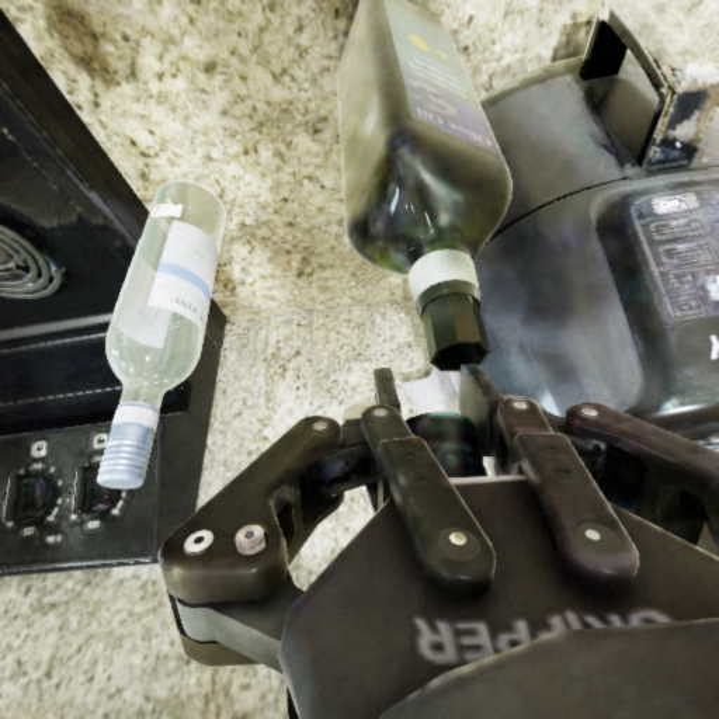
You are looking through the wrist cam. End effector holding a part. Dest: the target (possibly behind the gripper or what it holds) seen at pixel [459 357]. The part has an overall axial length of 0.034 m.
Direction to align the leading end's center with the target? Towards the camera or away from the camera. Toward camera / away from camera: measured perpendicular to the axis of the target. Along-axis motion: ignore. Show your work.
Leading end at (433, 433), target at (459, 357)
Gap along the axis ≈ 34.7 mm
Pushed straight on, it lands at (421, 357)
Its miss has a component of 7.2 px towards the camera
Scale that way ≈ 1.21 px/mm
Offset = 7.2 / 1.21 = 6.0 mm
Answer: away
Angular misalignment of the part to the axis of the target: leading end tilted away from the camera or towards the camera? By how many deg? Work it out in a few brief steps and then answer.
If it were straight, the part would be seen about 69° from end-on
It's seen about 61° from end-on
Its rear end leans 69 - 61 = 8° towards the camera, so its leading end points away from the camera
Answer: away, 8°
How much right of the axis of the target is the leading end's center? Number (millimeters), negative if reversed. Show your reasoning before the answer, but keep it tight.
Leading end at (433, 433), target at (459, 357)
Gap along the axis ≈ 34.7 mm
Pushed straight on, it lands at (421, 357)
Its miss has a component of 37.8 px left
Scale that way ≈ 2.37 px/mm
Offset = 37.8 / 2.37 = 15.9 mm
Answer: -15.9
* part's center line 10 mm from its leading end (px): (438, 457)
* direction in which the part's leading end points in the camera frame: [-0.04, -0.76, 0.65]
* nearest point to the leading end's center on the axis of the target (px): (476, 432)
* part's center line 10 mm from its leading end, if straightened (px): (438, 459)
